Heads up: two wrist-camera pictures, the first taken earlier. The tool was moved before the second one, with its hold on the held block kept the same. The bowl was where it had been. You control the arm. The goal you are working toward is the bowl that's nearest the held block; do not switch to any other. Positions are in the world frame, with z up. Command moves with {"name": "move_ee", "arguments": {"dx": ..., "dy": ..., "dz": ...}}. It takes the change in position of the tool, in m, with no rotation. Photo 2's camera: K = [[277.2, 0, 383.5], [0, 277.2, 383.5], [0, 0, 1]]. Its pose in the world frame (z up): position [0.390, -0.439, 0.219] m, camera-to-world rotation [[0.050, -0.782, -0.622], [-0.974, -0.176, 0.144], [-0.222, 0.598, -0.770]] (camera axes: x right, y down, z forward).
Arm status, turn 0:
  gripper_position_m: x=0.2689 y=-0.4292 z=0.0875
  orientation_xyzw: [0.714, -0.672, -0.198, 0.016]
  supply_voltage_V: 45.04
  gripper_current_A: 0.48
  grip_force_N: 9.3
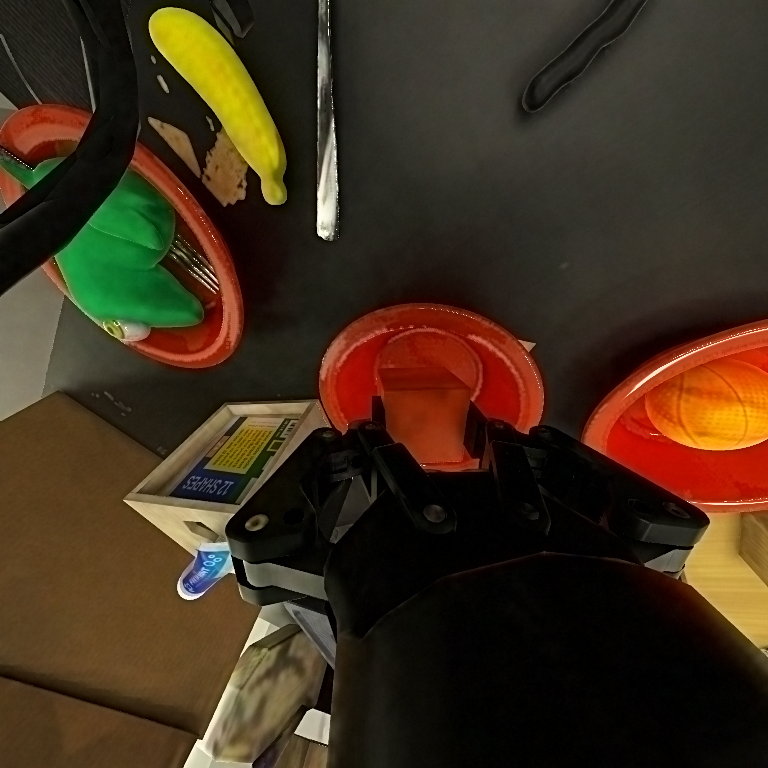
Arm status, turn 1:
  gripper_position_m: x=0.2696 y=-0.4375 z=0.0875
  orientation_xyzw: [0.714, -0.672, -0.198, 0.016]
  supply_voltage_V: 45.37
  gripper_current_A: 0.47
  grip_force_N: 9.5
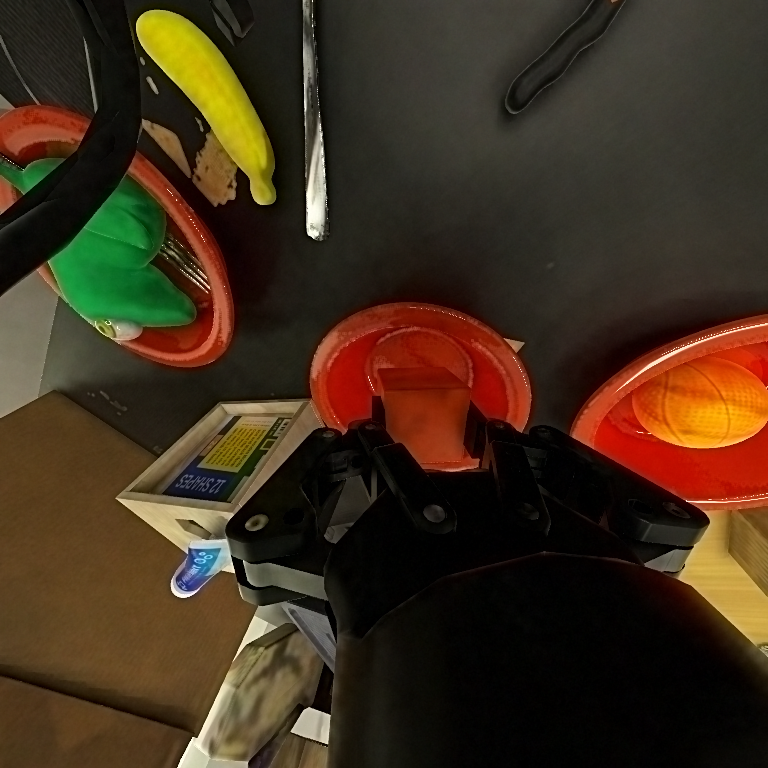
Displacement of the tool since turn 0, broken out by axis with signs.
x=0.0007 y=-0.0083 z=0.0000
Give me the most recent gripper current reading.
0.47 A
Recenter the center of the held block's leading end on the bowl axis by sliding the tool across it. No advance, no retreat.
{"name": "move_ee", "arguments": {"dx": -0.0280, "dy": 0.0005, "dz": 0.0000}}
